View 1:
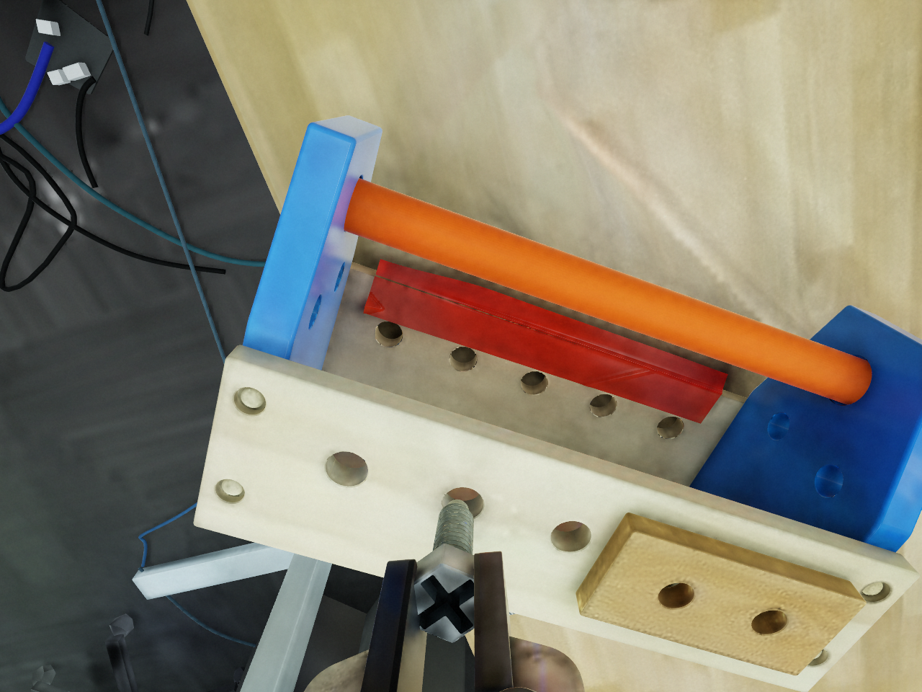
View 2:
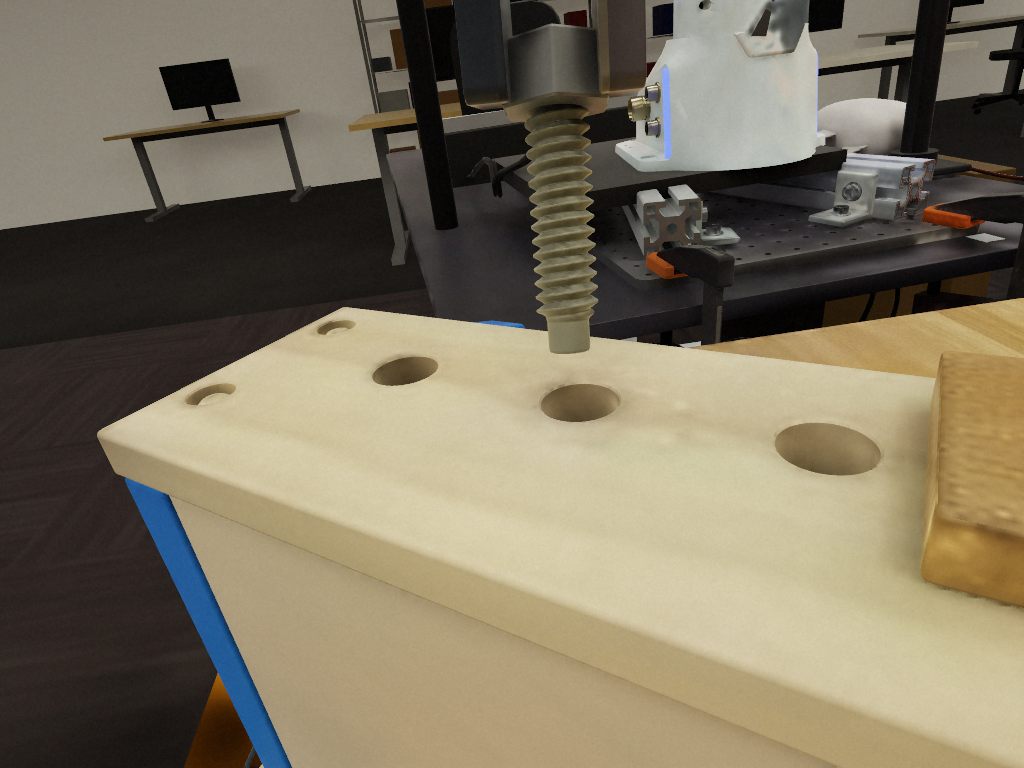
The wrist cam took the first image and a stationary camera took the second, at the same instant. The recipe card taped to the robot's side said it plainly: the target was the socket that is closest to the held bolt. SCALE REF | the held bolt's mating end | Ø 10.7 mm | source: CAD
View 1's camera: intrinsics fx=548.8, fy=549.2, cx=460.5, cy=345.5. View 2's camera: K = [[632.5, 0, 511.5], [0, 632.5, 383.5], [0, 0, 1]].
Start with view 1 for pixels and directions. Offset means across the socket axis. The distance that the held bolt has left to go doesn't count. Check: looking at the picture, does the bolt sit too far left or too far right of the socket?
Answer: Too far left
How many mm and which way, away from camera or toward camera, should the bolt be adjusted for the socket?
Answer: 4.5 mm away from the camera.
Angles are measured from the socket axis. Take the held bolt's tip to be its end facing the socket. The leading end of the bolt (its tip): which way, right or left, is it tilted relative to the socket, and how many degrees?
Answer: Right, 2°
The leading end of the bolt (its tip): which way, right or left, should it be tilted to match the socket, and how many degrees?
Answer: Left, 2°
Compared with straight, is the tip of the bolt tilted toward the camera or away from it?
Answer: The tip is tilted 17° away from the camera.
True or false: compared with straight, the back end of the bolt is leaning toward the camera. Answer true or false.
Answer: true
